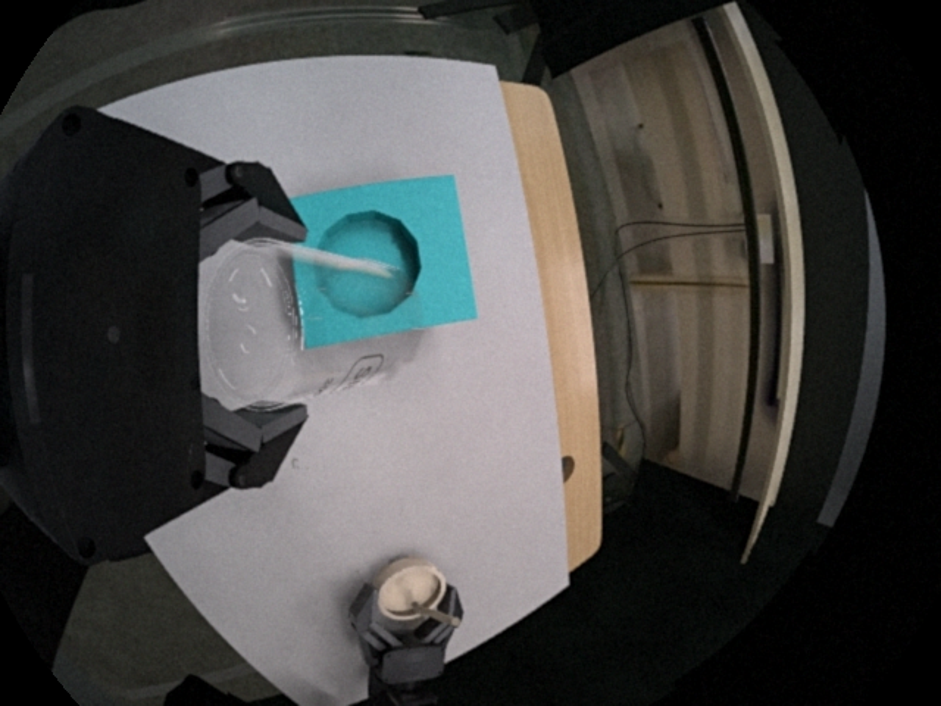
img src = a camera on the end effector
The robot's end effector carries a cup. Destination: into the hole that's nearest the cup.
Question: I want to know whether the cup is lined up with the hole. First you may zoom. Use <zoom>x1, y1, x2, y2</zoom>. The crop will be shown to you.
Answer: <zoom>100, 130, 530, 560</zoom>
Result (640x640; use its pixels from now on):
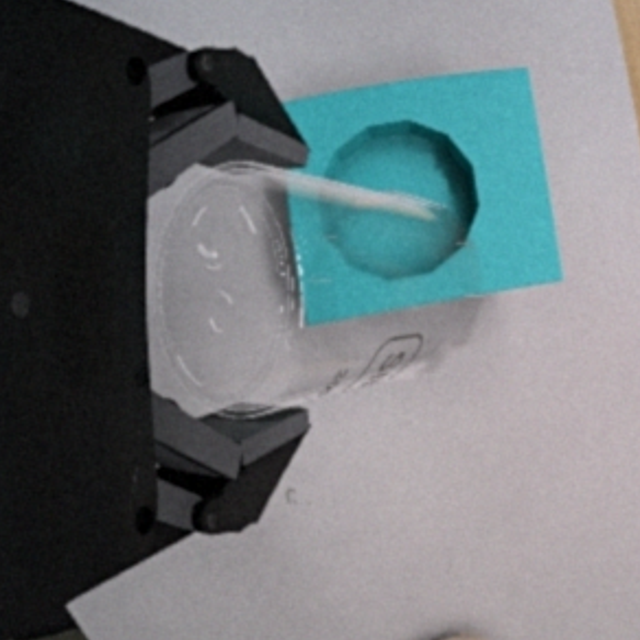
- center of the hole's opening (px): (397, 197)
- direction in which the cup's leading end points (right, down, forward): [0.30, -0.08, 0.95]
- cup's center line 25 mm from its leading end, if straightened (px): (398, 285)

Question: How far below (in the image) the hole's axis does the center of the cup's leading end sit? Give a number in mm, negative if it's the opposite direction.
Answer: 42.1

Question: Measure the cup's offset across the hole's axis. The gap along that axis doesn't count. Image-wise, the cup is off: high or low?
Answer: Low

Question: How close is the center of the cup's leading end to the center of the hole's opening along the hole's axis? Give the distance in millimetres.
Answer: Unclear from nearly end-on: about 14 to 41 mm. A side view would settle it.
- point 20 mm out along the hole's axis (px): (395, 189)

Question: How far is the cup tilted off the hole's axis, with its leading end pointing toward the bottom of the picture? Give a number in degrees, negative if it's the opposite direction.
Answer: -1

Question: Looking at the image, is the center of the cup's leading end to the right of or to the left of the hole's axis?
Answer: right

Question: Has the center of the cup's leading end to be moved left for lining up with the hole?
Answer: yes
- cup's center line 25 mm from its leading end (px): (365, 287)
